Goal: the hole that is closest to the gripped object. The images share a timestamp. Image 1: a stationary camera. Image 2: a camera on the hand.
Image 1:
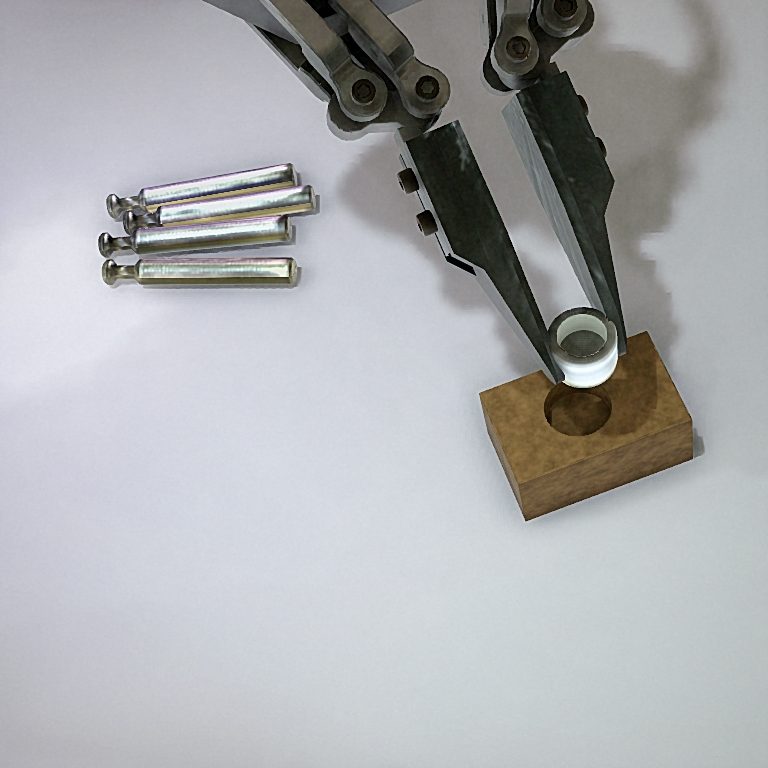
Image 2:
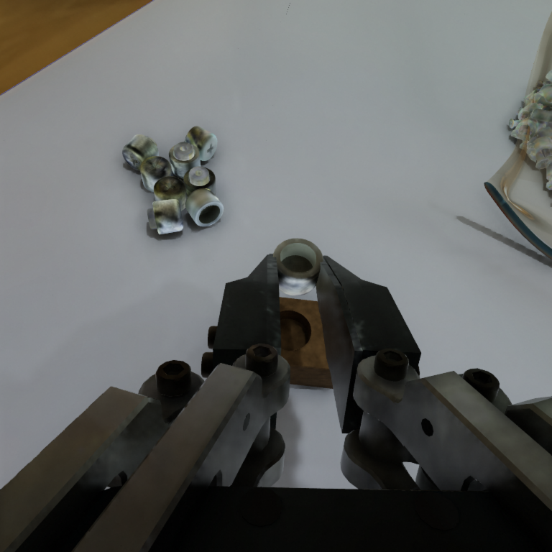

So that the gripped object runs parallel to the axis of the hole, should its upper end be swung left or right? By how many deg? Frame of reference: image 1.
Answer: left, 1 degree

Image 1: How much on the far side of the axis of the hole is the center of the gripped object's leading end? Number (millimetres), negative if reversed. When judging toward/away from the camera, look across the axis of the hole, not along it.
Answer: -4.8

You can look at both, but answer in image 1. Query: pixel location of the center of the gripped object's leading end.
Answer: [584, 363]

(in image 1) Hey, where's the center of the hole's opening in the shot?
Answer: [577, 406]

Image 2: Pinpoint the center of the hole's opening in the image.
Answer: [289, 329]

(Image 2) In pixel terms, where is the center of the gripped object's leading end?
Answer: [294, 278]

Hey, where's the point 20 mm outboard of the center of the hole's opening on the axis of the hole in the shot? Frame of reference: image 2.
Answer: [295, 303]

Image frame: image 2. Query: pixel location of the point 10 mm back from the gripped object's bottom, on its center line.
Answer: [297, 260]

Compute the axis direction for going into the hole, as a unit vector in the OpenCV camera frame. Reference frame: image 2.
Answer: [-0.07, 0.53, 0.85]

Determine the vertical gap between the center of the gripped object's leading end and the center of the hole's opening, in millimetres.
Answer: 26.7 mm

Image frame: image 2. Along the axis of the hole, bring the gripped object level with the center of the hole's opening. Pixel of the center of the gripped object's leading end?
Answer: [287, 316]

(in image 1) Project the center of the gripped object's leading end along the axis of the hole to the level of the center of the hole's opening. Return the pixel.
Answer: [591, 422]

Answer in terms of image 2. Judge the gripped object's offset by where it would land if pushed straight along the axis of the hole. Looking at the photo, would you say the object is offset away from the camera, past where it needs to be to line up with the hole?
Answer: Yes

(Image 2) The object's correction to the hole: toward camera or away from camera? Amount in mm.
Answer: Toward camera, 5.1 mm.
